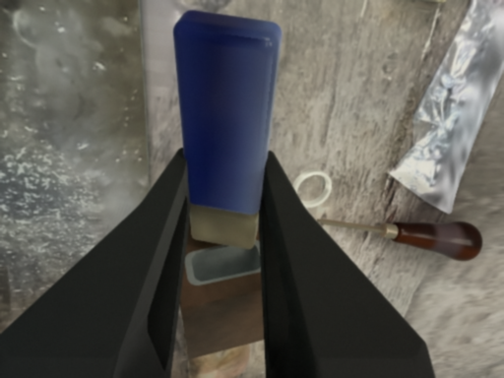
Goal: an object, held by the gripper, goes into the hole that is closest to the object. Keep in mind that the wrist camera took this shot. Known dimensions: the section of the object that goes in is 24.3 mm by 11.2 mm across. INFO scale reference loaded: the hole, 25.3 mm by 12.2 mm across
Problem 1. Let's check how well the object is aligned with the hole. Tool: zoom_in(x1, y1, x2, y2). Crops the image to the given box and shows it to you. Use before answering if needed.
zoom_in(70, 40, 380, 350)
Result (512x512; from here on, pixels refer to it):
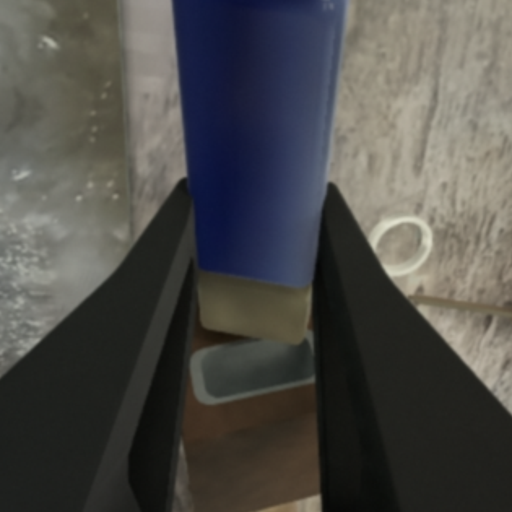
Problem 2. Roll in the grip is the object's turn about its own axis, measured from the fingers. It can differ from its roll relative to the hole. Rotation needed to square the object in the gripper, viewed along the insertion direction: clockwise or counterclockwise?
Counterclockwise
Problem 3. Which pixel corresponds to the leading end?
[256, 320]
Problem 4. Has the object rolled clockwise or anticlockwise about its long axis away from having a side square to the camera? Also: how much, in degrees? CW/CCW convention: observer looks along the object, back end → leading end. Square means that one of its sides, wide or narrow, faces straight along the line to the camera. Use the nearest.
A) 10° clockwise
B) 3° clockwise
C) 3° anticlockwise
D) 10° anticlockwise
A
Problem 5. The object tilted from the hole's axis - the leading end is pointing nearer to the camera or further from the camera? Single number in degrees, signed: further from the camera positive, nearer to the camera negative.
-1
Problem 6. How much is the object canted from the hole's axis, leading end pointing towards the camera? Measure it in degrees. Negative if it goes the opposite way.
+1
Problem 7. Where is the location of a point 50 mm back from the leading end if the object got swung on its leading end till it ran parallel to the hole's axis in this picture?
[260, 145]
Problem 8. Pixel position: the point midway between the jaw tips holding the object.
[258, 202]
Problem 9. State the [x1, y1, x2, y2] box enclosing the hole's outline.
[201, 334, 315, 397]
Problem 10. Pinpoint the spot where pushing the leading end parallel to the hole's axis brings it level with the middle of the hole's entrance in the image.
[255, 335]
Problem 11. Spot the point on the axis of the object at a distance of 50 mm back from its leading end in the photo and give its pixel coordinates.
[263, 143]
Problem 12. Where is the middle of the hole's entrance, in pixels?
[258, 364]
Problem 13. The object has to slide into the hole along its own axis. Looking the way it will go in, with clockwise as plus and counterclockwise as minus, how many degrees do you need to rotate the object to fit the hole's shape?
-25°
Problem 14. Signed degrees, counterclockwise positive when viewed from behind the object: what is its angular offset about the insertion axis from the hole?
-25
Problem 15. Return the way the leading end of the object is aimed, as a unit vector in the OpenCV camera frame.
[-0.07, 0.69, 0.72]
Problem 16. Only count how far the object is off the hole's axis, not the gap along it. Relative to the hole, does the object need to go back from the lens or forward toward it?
Forward toward the lens, 8 mm.
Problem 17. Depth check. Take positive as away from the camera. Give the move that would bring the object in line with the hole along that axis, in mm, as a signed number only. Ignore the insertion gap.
-8
